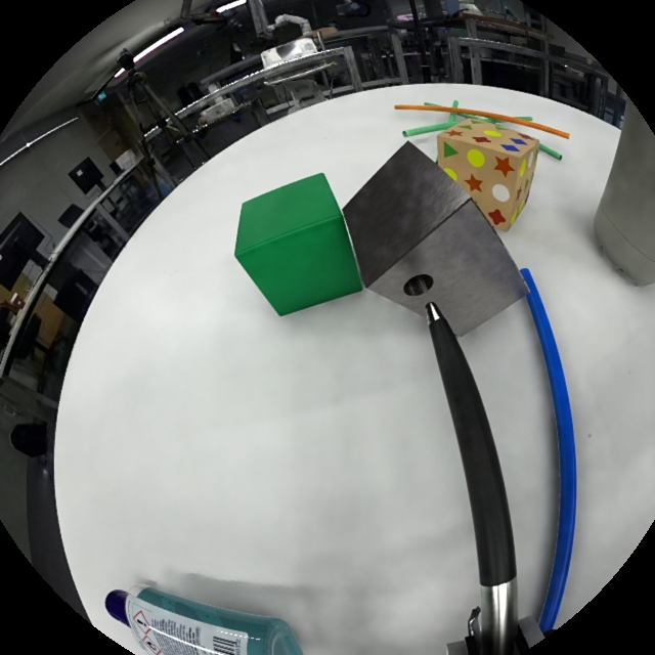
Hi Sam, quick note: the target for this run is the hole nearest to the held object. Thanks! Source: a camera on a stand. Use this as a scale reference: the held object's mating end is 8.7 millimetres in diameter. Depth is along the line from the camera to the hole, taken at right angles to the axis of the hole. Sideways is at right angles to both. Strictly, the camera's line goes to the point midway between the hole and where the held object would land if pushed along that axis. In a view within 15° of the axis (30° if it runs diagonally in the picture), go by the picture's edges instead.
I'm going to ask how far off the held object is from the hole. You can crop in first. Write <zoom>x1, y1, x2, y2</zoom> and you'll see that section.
<zoom>330, 230, 510, 410</zoom>
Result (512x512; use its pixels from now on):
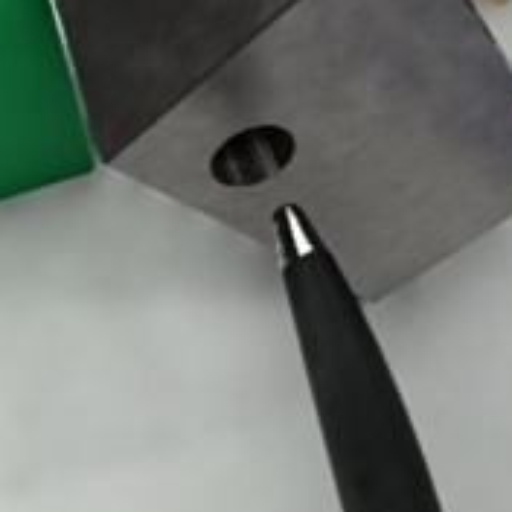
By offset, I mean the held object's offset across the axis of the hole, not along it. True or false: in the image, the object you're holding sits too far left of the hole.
False
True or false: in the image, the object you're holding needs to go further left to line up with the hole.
True
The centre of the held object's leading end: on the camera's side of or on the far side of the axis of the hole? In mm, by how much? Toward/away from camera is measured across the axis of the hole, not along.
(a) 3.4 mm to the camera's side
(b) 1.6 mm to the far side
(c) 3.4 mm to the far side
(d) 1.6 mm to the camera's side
b
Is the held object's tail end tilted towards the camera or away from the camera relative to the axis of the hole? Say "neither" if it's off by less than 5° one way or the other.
neither
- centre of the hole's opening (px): (253, 157)
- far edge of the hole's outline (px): (264, 181)
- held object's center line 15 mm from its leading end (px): (334, 335)
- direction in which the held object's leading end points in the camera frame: [-0.11, -0.82, 0.56]
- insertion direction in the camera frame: [-0.12, -0.83, 0.55]
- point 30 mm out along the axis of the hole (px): (351, 414)
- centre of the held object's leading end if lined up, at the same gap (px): (274, 206)
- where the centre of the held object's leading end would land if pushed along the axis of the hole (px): (264, 161)
